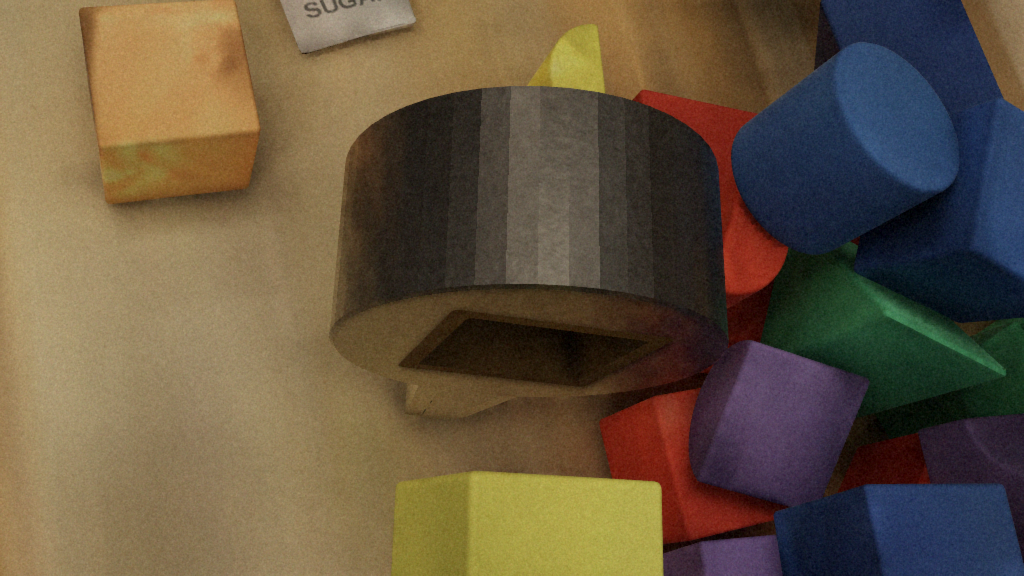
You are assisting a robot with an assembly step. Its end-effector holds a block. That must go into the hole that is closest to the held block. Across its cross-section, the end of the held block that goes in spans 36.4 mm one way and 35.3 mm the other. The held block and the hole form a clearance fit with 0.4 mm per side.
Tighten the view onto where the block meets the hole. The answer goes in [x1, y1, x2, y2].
[190, 76, 690, 576]
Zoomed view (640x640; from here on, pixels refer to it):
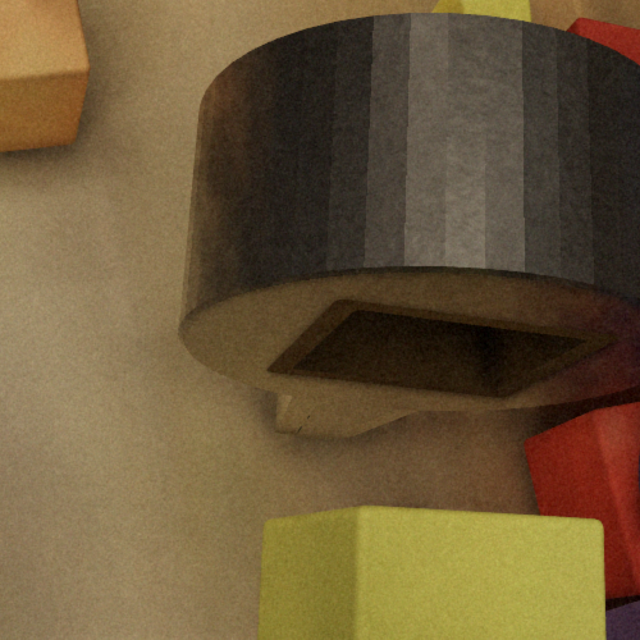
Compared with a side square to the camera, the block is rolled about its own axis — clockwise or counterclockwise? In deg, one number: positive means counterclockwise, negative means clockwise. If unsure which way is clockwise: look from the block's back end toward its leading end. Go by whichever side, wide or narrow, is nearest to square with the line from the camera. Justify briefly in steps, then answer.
Across its leading end, its midline runs from x=306, y=511 to x=535, y=524
Square to the camera, that would run from x=297, y=516 to x=556, y=520
So it's rolled about 28° clockwise
Final answer: -28
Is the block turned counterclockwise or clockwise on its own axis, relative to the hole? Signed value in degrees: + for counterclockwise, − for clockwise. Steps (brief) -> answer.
Across its leading end, its midline runs from x=306, y=511 to x=535, y=524
Matched to the hole, that would run from x=301, y=512 to x=543, y=523
So it's rolled about 7° clockwise
Final answer: -7
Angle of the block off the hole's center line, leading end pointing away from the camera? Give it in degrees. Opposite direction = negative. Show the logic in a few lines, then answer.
Leading end at x=426, y=518
10 mm back along its center line: x=425, y=591
If it were straight, that would be at x=425, y=591
The difference has a component of 0.4 px away from the camera
At about 0.59 px/mm, that's 0.4 / 0.59 = 0.7 mm
Its back end leans asin(0.7 / 10) = 4° that way, so its leading end points toward the camera
Final answer: -4
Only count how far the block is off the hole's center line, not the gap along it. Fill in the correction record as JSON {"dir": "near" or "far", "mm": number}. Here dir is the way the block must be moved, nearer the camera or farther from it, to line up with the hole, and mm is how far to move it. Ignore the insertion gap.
{"dir": "far", "mm": 15.5}
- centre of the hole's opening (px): x=432, y=355
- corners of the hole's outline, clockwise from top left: x=291, y=369, x=355, y=309, x=588, y=339, x=493, y=391
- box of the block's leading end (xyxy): [260, 503, 606, 529]
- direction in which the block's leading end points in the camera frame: [0.02, -0.96, 0.27]
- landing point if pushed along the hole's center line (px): x=430, y=327
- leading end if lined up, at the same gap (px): x=429, y=532
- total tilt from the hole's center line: 4°
